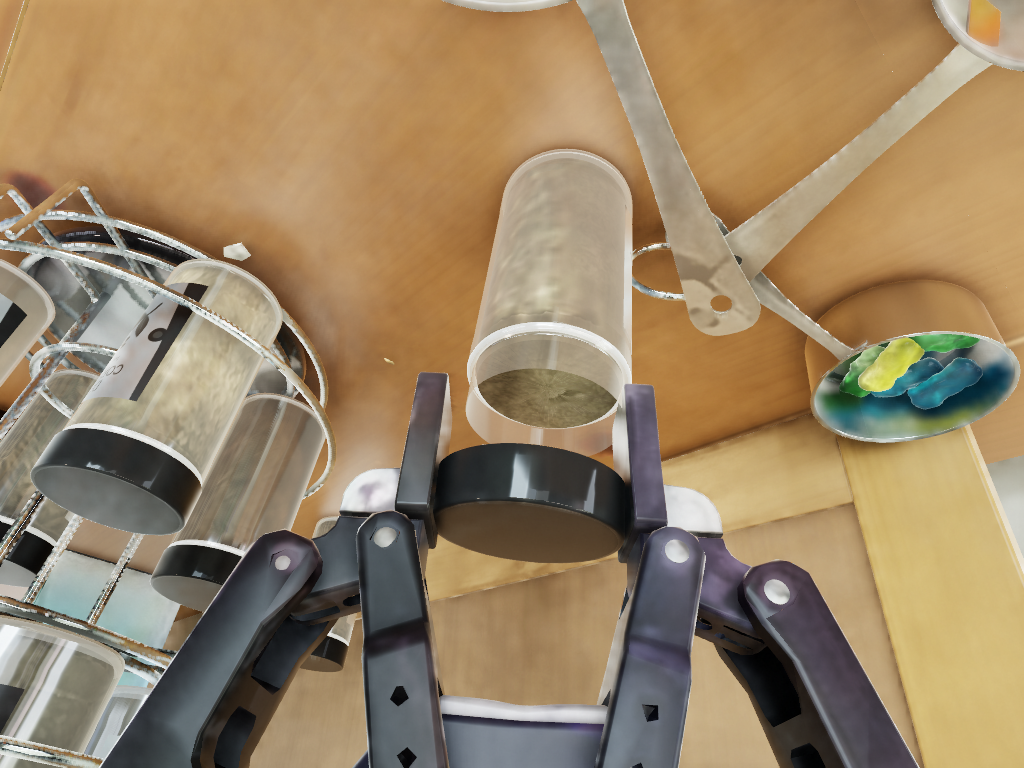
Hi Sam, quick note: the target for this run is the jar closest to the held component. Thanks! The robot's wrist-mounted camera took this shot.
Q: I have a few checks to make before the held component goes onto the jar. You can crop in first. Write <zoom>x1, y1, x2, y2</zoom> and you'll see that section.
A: <zoom>340, 290, 700, 650</zoom>
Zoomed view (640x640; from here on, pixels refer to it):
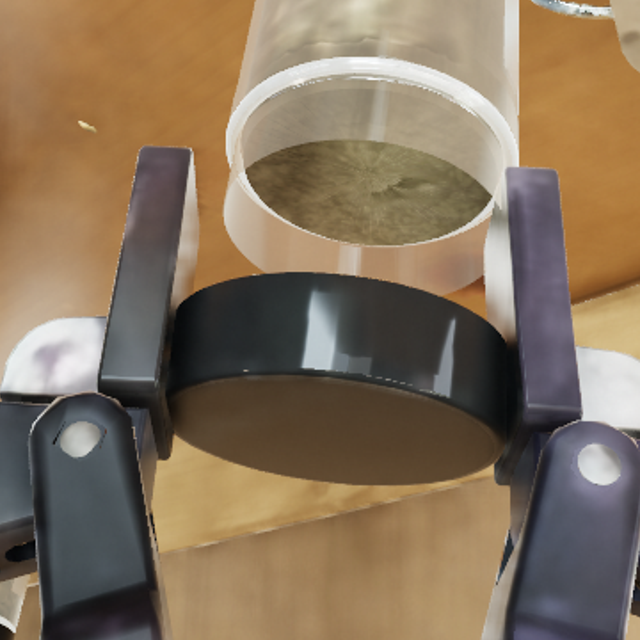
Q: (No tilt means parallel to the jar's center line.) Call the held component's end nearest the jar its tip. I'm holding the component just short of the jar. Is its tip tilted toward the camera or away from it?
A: Toward the camera.
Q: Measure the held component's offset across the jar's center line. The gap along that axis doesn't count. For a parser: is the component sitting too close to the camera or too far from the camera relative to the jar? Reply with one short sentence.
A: It is too far from the camera.
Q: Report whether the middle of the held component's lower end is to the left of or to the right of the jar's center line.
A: Left
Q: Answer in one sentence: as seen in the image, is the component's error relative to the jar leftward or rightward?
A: Its error is leftward.
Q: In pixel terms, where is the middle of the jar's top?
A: (368, 174)
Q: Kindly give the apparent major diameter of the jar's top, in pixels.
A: 255 px
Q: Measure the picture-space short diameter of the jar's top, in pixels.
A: 155 px
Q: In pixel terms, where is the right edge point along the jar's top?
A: (496, 188)
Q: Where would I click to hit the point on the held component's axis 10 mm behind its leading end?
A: (331, 417)
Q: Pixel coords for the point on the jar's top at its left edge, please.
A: (242, 160)
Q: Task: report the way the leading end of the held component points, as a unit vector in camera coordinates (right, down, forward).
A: [0.11, -0.85, 0.51]
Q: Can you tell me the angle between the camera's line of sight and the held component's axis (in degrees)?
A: 68°
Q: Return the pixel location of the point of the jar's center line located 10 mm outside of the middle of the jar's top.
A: (362, 230)
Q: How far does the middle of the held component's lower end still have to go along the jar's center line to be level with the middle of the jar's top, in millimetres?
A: 27.5 mm
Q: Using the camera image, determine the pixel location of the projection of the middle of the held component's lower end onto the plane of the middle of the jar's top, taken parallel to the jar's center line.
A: (357, 181)
